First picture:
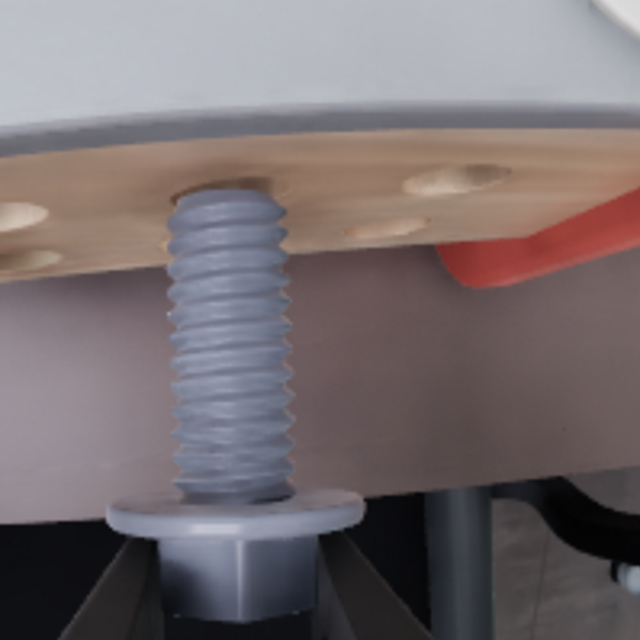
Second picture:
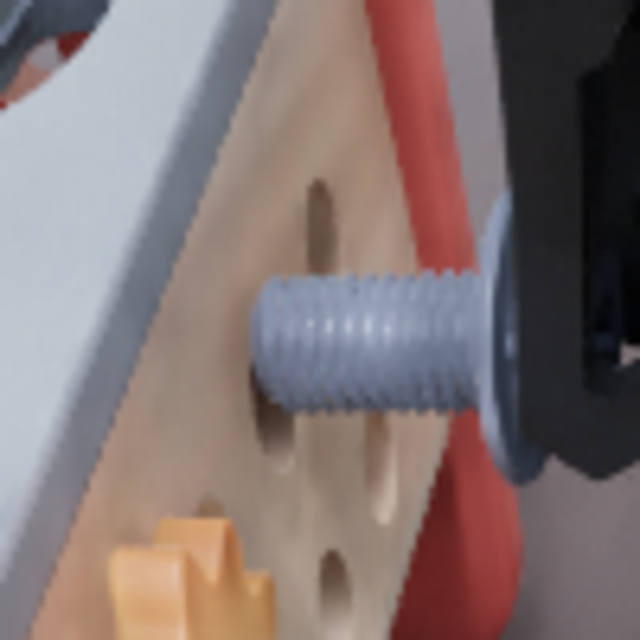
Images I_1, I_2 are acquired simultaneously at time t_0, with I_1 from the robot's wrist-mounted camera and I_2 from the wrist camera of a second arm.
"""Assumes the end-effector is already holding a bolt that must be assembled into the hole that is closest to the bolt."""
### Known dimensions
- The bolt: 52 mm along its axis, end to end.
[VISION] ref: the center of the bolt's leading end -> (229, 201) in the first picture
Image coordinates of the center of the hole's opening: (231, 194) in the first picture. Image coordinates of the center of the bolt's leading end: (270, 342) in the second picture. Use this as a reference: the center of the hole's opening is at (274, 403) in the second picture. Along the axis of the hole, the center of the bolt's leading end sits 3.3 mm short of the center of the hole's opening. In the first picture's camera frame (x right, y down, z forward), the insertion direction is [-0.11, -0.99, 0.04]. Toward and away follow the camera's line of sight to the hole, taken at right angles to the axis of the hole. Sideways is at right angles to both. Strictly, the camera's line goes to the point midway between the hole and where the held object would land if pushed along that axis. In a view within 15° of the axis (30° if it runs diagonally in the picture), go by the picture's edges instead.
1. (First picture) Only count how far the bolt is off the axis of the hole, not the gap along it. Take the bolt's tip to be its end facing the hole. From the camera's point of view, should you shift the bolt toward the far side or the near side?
The far side
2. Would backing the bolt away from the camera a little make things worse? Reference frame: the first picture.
No
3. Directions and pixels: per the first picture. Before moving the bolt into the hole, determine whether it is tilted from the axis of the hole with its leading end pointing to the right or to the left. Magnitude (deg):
right, 5°
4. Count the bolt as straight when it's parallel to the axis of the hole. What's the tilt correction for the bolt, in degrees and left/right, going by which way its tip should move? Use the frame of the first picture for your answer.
5° left
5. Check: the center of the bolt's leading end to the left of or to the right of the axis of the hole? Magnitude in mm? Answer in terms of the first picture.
left, 0.3 mm
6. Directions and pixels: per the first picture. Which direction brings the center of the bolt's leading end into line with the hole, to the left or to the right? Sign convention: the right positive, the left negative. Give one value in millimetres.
0.3
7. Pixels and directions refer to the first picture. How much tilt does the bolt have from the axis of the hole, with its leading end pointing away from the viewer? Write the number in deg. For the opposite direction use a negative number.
0
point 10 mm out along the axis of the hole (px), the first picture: (239, 262)
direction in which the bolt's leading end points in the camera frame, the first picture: [-0.03, -1.00, 0.05]
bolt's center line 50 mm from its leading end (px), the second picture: (589, 336)
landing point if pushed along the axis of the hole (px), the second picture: (250, 344)
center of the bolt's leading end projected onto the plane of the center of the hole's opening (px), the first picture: (226, 176)
